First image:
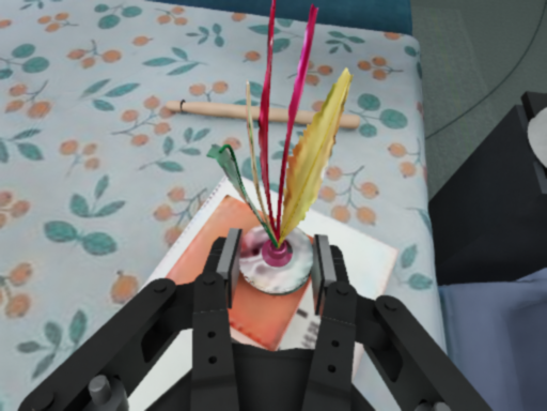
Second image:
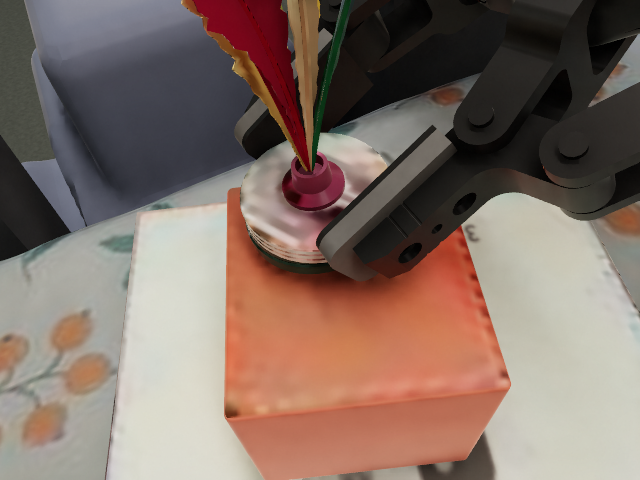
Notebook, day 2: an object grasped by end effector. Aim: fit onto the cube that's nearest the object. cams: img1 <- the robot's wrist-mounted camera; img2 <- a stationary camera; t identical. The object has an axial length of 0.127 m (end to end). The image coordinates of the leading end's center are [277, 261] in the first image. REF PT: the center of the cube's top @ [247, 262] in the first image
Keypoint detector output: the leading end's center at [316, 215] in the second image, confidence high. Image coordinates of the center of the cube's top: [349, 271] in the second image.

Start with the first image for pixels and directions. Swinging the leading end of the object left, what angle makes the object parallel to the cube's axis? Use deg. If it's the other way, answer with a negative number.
-1
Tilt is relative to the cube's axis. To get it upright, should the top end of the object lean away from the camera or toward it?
toward
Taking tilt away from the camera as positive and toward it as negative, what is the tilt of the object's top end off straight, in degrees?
+4°
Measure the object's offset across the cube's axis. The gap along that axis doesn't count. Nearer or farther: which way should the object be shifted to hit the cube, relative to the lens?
Farther
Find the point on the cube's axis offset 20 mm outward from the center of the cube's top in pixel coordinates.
[245, 249]
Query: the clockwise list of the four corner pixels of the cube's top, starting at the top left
[226, 192], [328, 244], [273, 352], [159, 282]
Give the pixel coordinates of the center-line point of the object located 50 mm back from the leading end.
[282, 214]
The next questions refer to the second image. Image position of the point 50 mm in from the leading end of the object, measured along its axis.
[284, 68]
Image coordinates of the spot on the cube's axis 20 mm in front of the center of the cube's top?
[347, 227]
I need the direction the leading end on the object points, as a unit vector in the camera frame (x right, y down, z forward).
[0.13, 0.56, 0.82]
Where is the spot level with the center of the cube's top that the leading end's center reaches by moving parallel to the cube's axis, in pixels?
[318, 228]
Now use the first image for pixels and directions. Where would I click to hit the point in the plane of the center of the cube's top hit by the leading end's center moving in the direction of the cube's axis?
[277, 265]
